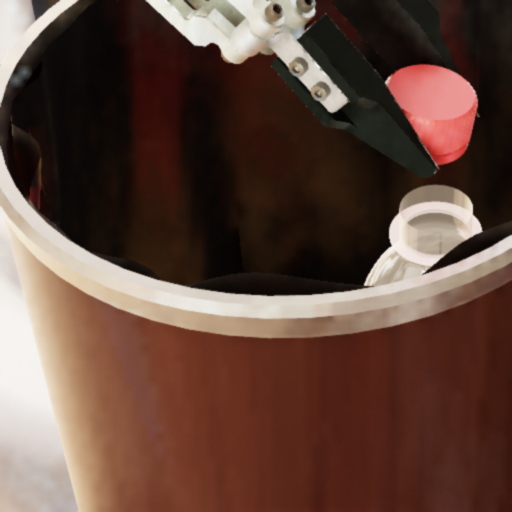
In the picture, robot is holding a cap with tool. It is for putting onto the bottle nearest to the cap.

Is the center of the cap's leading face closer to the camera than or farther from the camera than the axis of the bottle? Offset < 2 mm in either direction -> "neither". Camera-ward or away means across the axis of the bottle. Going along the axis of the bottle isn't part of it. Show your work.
Bottom at [421, 133], bottle at [435, 231]
Gap along the axis ≈ 49.6 mm
Pushed straight on, it lands at [420, 246]
Its miss has a component of 15.3 px closer to the camera
Scale that way ≈ 1.93 px/mm
Offset = 15.3 / 1.93 = 7.9 mm
Final answer: closer
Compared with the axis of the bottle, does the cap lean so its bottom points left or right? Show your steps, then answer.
Bottom at [421, 133]
10 mm back along its center line: [427, 110]
If it were straight, that would be at [422, 108]
The difference has a component of 5.1 px right
At about 3.17 px/mm, that's 5.1 / 3.17 = 1.6 mm
Its top leans asin(1.6 / 10) = 9° that way, so its bottom points left
Final answer: left
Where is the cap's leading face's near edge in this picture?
[420, 165]
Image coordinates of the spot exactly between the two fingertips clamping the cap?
[454, 147]
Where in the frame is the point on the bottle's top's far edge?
[436, 201]
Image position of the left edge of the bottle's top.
[388, 230]
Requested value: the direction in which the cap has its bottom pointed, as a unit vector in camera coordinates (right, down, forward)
[-0.09, 0.69, 0.72]
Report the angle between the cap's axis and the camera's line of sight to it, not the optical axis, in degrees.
50
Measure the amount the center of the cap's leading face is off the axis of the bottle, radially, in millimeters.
9.5
